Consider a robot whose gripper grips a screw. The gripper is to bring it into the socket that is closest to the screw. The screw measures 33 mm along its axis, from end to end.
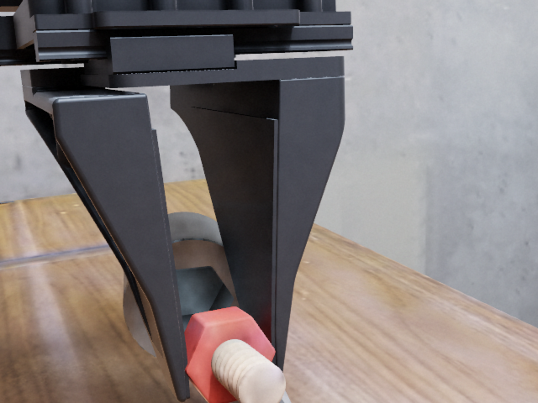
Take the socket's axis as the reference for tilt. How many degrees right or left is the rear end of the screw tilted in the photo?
13° right.
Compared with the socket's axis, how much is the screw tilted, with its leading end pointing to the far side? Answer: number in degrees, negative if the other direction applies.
4
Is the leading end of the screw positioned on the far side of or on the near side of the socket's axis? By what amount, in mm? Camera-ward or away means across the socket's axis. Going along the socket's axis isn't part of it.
Far side, 2.0 mm
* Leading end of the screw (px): (216,347)
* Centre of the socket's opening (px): (191,303)
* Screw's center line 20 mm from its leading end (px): (243,370)
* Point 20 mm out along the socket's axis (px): (198,328)
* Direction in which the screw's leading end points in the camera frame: [-0.40, -0.08, 0.91]
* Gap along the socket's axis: 31.6 mm
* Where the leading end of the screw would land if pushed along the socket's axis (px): (204,305)
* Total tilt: 14 degrees
